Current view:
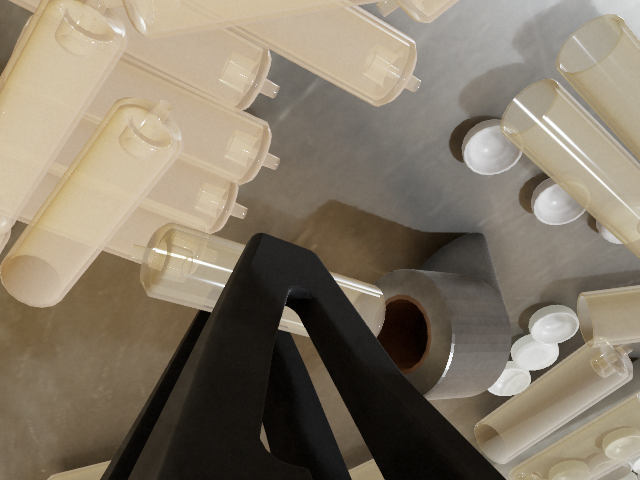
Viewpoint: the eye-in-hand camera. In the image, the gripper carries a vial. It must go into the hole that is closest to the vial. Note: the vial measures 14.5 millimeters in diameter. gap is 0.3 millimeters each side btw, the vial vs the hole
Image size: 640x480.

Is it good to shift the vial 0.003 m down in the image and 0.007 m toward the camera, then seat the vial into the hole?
No. Tilt the vial's back end 12° down in the image and 9° toward the camera, pivoting on its leading end. Then make that move, and guide it straight in.
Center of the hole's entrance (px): (400, 334)
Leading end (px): (366, 317)
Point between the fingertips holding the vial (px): (263, 270)
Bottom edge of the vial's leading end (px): (360, 350)
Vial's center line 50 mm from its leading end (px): (151, 256)
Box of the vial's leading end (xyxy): [346, 285, 386, 350]
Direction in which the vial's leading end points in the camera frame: [0.83, 0.28, 0.49]
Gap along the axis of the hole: 0.003 m
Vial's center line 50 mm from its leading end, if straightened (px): (162, 311)
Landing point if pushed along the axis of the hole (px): (376, 317)
